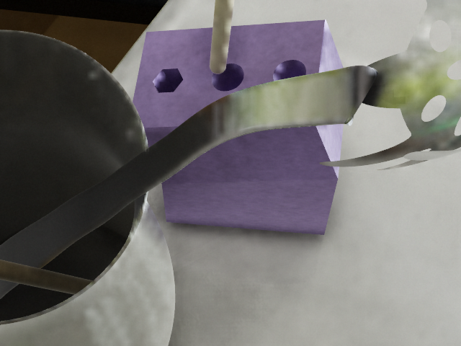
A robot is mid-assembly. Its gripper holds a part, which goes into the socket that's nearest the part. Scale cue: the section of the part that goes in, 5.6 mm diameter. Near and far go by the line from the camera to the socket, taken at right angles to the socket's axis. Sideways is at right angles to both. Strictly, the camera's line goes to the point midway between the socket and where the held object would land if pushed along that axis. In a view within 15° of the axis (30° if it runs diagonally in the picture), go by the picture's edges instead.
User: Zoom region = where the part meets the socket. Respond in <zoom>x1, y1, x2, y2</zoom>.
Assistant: <zoom>170, 0, 280, 110</zoom>
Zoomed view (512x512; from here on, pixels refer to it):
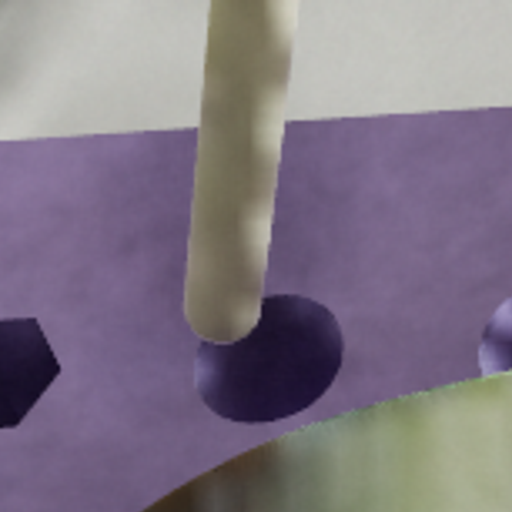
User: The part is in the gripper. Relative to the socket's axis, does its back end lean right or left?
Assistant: right
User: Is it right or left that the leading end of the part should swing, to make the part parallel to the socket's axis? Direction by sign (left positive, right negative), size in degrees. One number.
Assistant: -16
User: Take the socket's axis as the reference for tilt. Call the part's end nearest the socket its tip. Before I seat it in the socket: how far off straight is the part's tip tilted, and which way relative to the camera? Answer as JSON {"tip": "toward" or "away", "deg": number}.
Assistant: {"tip": "away", "deg": 12}
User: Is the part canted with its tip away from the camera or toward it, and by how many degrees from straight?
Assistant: Tip away from the camera, 12°
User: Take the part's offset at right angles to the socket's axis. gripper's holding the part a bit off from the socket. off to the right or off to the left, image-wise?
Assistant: to the left
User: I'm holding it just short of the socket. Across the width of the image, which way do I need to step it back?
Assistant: To the right.
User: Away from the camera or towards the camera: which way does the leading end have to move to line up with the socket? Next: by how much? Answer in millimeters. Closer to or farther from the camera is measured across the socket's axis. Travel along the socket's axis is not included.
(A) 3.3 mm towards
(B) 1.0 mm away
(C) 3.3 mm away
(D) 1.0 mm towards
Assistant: D
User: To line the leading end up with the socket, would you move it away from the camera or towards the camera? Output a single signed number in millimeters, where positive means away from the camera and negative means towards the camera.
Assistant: -1.0
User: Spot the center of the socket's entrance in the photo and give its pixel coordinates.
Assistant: (268, 358)
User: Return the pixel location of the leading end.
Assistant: (220, 317)
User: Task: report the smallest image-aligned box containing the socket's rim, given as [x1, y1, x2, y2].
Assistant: [194, 295, 343, 423]
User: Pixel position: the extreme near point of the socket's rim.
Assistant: (296, 414)
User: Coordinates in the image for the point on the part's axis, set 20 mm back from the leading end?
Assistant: (237, 162)
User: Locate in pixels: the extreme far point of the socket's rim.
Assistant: (241, 304)
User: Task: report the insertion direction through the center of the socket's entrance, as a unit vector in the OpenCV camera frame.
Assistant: [0.28, 0.50, 0.82]
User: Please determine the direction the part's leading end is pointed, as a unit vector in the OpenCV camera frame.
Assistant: [-0.06, 0.45, 0.89]
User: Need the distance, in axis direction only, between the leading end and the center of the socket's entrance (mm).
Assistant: 5.2
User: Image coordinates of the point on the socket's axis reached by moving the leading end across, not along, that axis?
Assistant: (247, 316)
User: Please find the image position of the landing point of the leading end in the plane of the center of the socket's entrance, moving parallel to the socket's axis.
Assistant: (241, 359)
